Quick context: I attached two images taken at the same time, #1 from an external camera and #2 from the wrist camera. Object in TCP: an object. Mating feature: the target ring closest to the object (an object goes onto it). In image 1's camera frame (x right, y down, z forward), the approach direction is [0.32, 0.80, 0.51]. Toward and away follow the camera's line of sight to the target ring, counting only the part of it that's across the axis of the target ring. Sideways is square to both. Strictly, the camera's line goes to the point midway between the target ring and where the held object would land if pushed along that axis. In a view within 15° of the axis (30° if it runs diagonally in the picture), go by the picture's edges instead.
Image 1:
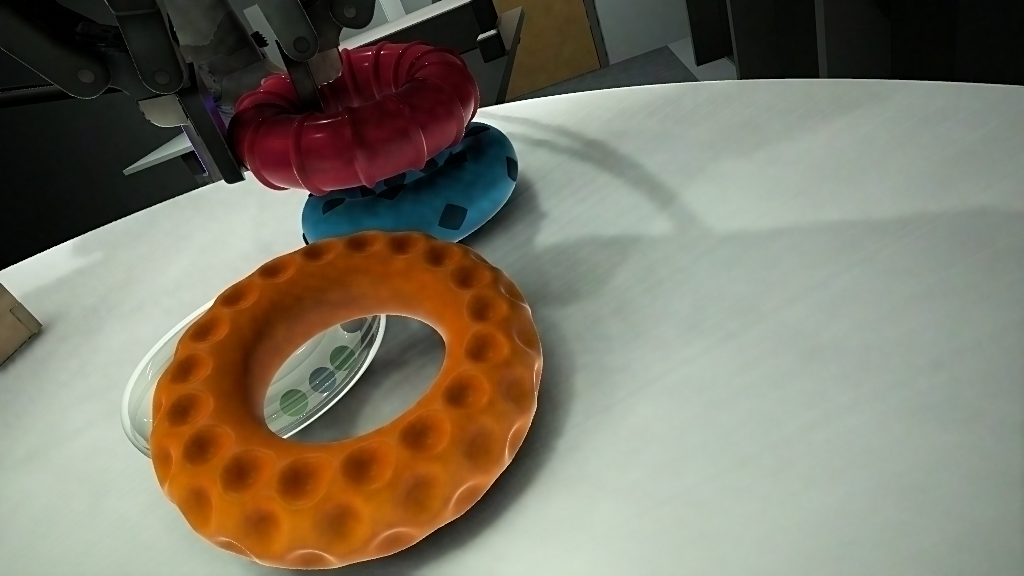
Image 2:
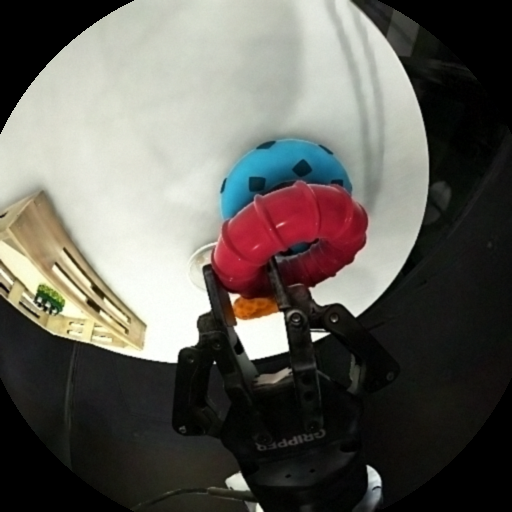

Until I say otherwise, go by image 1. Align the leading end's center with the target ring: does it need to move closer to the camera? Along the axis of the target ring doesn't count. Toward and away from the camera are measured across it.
No

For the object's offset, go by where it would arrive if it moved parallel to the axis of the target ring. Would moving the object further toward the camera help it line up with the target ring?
No

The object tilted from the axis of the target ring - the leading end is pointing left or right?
Left

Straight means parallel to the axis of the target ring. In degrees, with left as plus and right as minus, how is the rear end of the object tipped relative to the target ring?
-7°

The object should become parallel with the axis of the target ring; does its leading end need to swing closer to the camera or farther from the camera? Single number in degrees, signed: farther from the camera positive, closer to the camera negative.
-10

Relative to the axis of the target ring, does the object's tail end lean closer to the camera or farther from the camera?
Closer
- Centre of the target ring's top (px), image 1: (396, 158)
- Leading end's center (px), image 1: (367, 143)
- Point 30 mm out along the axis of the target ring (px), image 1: (364, 89)
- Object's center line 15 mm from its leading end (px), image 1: (355, 108)
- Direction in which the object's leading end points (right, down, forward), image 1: [0.16, 0.75, 0.64]
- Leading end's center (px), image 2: (286, 234)
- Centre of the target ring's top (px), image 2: (293, 218)
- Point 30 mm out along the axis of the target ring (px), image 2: (306, 251)
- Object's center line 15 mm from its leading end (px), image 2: (294, 254)
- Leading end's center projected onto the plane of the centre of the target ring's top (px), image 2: (282, 223)
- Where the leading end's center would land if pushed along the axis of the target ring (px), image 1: (379, 167)

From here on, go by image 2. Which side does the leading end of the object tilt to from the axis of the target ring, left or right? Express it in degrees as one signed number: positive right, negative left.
-5

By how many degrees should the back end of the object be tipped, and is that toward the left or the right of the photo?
5°, toward the left.
